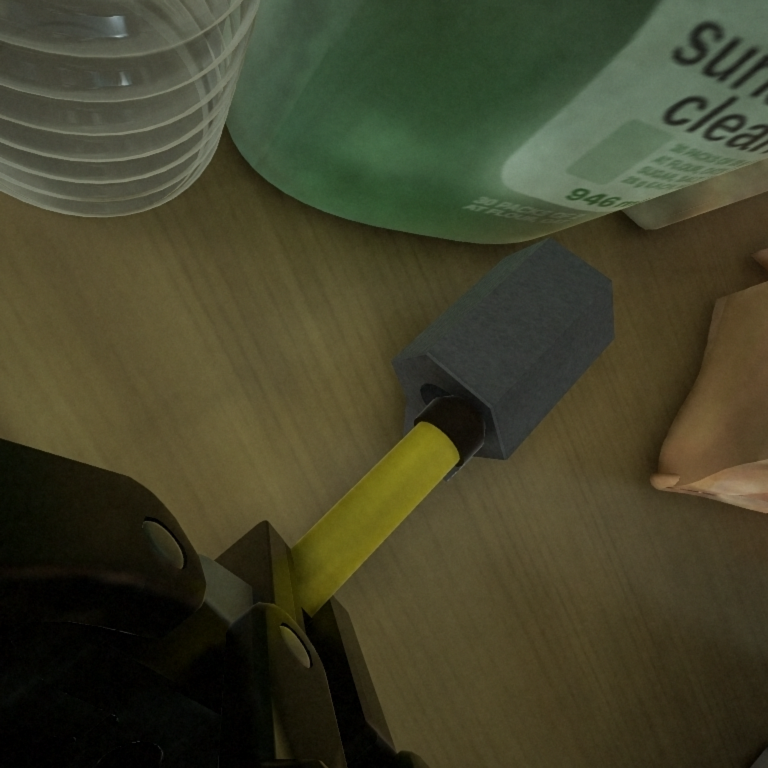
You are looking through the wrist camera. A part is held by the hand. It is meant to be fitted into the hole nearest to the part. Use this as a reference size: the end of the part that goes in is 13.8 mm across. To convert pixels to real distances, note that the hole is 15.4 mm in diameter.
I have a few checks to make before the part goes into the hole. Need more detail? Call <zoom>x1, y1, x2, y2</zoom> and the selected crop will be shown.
<zoom>290, 290, 590, 590</zoom>
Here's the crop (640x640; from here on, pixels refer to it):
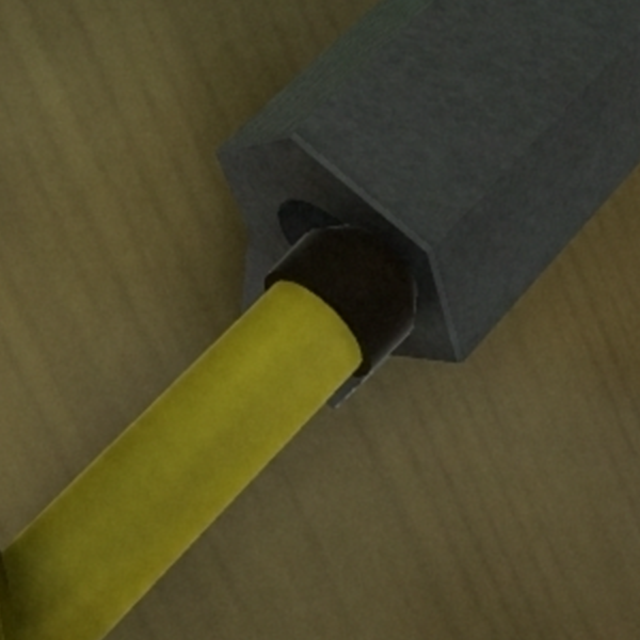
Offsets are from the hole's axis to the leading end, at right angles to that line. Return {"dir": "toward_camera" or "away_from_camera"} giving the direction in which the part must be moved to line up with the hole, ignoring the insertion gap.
{"dir": "away_from_camera"}
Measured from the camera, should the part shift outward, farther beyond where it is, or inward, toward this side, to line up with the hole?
Outward
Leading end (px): [376, 263]
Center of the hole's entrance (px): [332, 254]
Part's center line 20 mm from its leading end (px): [239, 402]
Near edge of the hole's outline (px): [352, 232]
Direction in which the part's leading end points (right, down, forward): [0.69, -0.62, 0.37]
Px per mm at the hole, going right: 9.4
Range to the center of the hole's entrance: 12.3 cm
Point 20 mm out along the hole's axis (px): [204, 383]
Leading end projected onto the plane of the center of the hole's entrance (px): [384, 255]
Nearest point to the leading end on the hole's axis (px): [324, 262]
